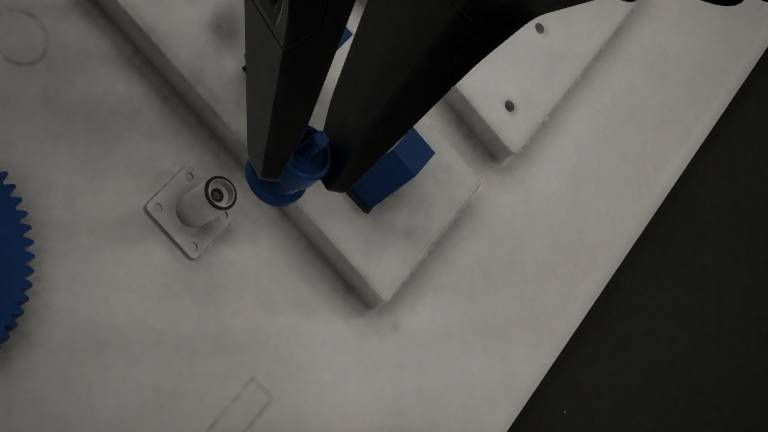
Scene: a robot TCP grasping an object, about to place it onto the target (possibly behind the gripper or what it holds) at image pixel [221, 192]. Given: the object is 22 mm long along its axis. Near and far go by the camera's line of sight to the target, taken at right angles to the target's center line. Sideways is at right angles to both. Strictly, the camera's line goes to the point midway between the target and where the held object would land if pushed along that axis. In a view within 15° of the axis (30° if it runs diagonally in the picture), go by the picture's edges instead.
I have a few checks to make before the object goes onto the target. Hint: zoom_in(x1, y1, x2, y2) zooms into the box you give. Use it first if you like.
zoom_in(170, 110, 350, 290)
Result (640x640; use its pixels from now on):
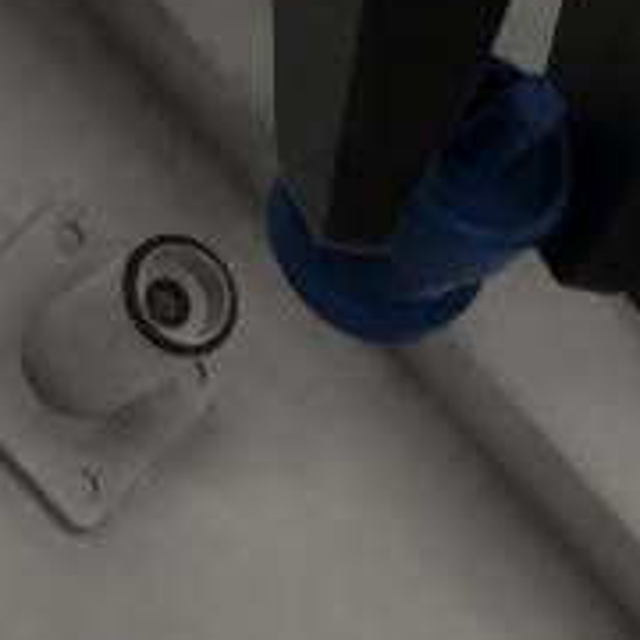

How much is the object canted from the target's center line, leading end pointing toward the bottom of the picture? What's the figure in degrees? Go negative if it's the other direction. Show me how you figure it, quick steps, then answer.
Leading end at [368, 239]
20 mm back along its center line: [524, 113]
If it were straight, that would be at [539, 135]
The difference has a component of 27.3 px toward the top of the picture
At about 17.14 px/mm, that's 27.3 / 17.14 = 1.6 mm
Its tail end leans asin(1.6 / 20) = 5° that way, so its leading end points toward the bottom of the picture
Answer: 5

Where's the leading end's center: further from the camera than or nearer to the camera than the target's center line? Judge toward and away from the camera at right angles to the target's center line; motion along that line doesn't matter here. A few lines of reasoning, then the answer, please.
Leading end at [368, 239], target at [183, 293]
Gap along the axis ≈ 24.9 mm
Pushed straight on, it lands at [177, 354]
Its miss has a component of 37.8 px nearer to the camera
Scale that way ≈ 12.86 px/mm
Offset = 37.8 / 12.86 = 2.9 mm
Answer: Nearer

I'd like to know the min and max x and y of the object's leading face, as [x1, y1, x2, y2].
[263, 131, 470, 348]

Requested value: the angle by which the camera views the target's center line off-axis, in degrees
34°

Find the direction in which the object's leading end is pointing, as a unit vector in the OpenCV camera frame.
[-0.51, 0.35, 0.79]

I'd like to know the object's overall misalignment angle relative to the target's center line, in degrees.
5°
